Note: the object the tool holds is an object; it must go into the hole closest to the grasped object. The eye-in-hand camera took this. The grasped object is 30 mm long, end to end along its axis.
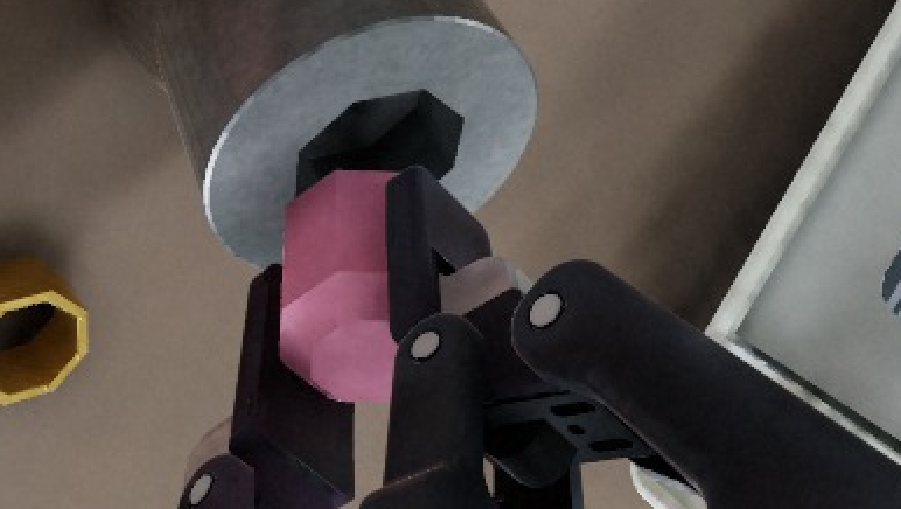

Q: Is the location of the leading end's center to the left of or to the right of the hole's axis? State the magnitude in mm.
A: Left, 9 mm

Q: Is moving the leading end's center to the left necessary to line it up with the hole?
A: No

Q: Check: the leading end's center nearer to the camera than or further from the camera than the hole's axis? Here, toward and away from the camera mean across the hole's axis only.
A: Further

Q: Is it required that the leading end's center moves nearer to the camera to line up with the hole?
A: Yes

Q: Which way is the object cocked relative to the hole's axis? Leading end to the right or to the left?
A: Right

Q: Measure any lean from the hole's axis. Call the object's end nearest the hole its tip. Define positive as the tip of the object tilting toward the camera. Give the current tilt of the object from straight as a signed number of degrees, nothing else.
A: -16

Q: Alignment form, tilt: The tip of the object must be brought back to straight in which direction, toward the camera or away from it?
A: The tip must be brought back 16° toward the camera.

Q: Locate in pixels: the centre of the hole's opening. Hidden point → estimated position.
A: (380, 160)

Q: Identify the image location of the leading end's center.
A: (362, 231)

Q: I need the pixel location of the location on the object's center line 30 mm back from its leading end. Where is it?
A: (370, 362)

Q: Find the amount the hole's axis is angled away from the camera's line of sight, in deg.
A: 52°

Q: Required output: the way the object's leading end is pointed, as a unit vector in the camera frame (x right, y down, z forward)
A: [-0.05, -0.51, 0.86]

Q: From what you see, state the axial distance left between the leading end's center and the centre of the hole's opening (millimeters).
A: 7 mm

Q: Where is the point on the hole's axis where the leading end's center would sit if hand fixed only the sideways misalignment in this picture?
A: (395, 189)

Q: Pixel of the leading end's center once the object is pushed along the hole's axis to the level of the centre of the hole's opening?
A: (348, 202)
